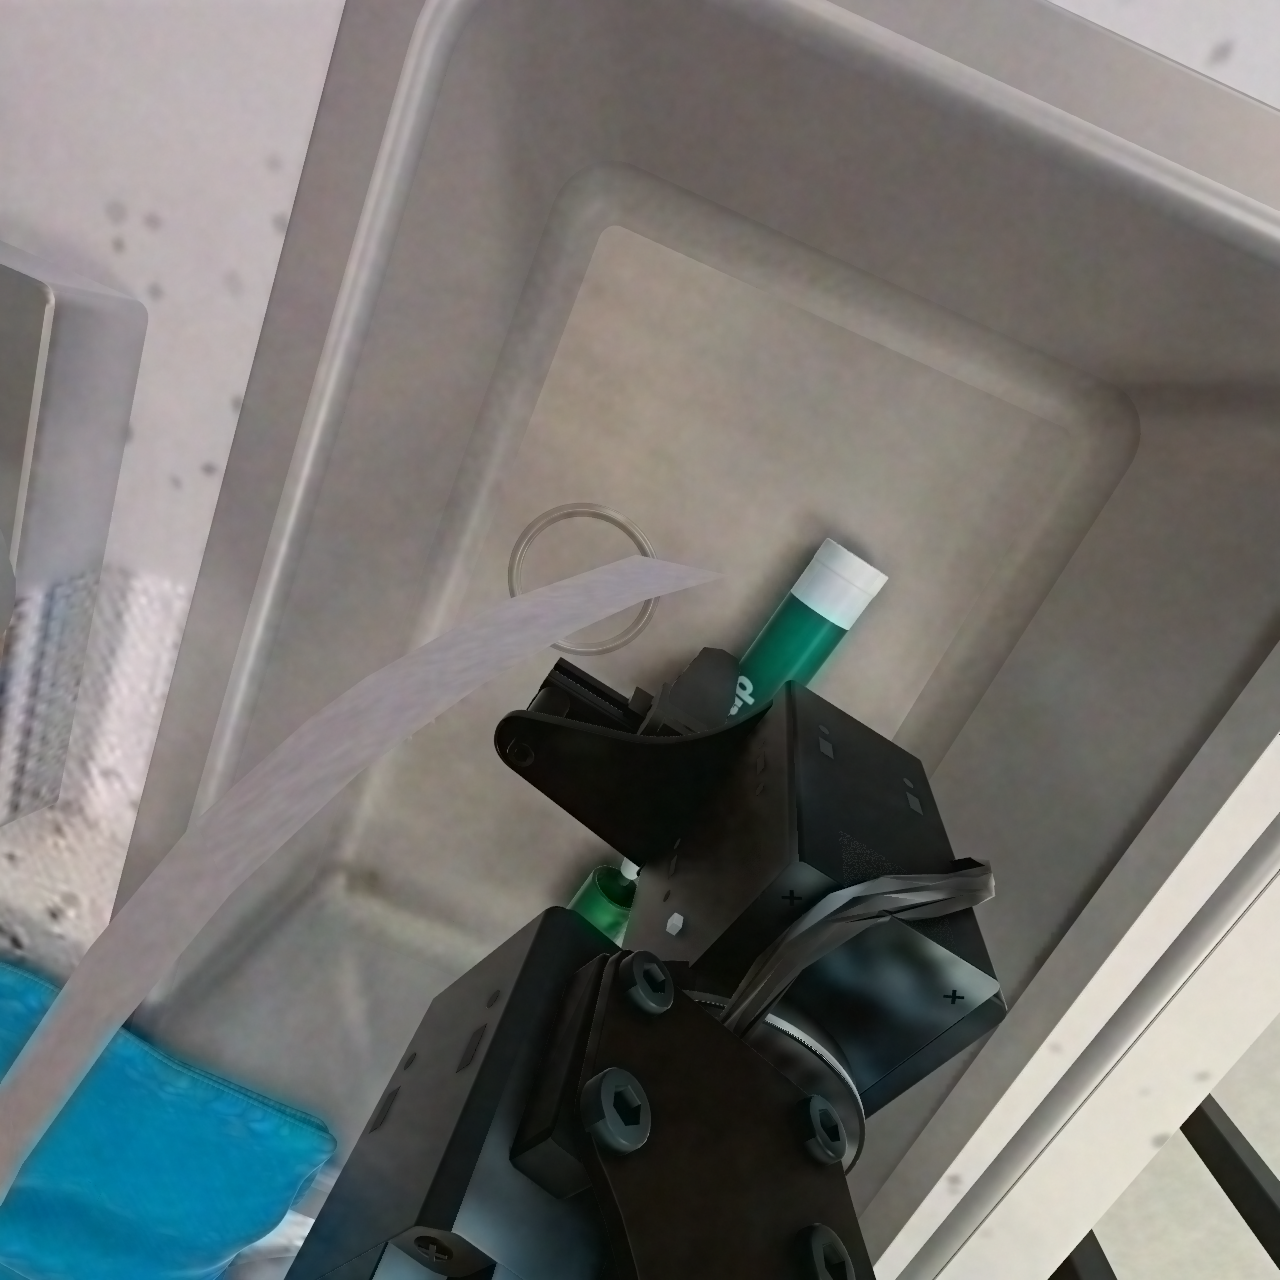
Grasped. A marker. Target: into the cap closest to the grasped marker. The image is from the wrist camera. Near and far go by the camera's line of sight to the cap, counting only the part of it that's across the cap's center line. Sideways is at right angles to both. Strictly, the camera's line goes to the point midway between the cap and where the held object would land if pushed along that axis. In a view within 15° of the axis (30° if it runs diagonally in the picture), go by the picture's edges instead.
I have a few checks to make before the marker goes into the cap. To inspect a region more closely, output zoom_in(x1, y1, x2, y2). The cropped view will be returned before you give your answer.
zoom_in(570, 840, 670, 940)
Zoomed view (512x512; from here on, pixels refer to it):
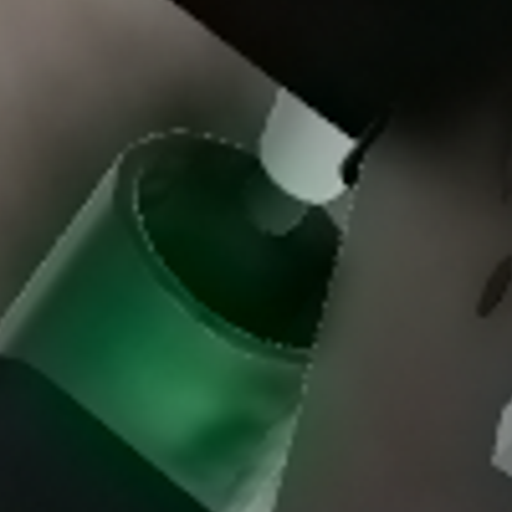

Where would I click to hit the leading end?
(263, 215)

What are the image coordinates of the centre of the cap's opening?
(247, 243)

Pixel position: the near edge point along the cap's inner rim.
(204, 303)

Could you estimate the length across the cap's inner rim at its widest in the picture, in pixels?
253 px

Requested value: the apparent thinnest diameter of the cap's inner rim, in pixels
140 px

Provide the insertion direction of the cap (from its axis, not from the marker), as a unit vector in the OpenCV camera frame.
[-0.52, 0.81, 0.27]

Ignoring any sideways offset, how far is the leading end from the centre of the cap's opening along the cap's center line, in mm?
0.7 mm

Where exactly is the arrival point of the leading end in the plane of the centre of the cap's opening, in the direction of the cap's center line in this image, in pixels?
(256, 223)

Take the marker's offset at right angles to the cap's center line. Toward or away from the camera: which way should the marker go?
Toward the camera

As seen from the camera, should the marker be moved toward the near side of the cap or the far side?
near

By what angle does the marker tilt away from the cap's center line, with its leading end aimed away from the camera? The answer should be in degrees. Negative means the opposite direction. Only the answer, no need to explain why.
0.5
